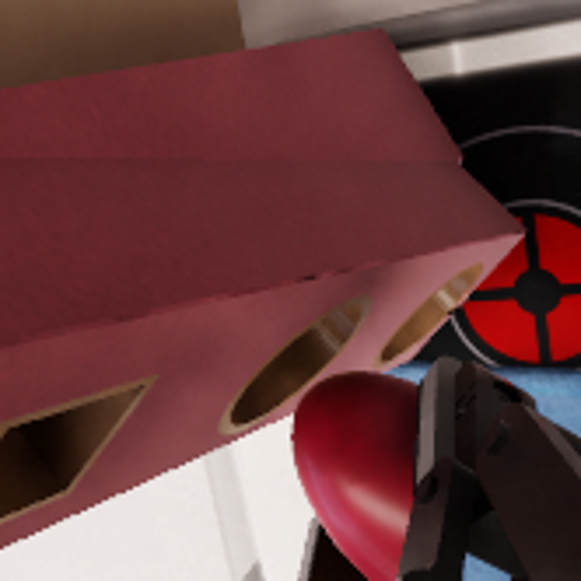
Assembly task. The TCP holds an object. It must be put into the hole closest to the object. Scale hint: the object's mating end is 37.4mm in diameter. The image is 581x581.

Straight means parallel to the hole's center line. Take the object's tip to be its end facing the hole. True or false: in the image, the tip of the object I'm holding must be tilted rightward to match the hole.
True
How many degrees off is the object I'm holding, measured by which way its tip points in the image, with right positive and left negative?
-6°
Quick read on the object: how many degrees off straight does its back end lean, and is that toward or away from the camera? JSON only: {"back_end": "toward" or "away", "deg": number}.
{"back_end": "away", "deg": 8}
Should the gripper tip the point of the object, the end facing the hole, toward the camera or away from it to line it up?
Away from it
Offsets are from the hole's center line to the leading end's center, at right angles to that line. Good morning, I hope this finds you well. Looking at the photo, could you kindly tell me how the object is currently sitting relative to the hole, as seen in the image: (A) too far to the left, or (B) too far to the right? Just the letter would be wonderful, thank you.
A
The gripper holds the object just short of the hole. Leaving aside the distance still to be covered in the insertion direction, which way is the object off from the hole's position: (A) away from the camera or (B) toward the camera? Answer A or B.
B
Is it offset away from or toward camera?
Toward
